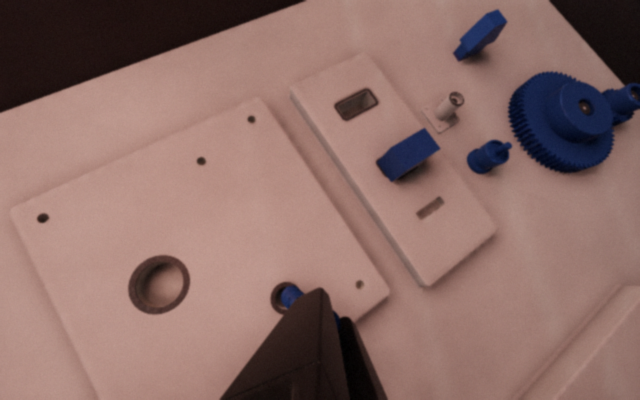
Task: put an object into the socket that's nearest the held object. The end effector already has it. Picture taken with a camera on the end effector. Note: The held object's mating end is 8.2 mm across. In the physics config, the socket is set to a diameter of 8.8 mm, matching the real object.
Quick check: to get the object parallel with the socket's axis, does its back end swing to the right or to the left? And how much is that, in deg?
18.6° left
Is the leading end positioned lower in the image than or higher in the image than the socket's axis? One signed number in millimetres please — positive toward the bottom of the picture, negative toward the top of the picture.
-1.3
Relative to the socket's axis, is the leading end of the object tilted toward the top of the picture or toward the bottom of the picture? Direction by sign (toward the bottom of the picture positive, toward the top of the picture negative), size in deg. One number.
-19.4
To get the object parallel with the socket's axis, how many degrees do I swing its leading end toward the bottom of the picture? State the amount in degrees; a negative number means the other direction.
+19.4
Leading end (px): (290, 295)
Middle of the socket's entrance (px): (286, 298)
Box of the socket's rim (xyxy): [275, 286, 297, 309]
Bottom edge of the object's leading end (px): (288, 305)
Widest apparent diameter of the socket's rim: 23 px
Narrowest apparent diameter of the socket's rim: 22 px
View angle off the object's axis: 32.2°
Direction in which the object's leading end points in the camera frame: [-0.46, -0.10, 0.88]
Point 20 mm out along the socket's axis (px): (289, 301)
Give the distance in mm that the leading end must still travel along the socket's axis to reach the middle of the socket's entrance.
Unclear when looking along the axis: about 0 to 8 mm. A look from the side would help.
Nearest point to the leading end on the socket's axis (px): (286, 298)
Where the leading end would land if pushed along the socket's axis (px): (289, 294)
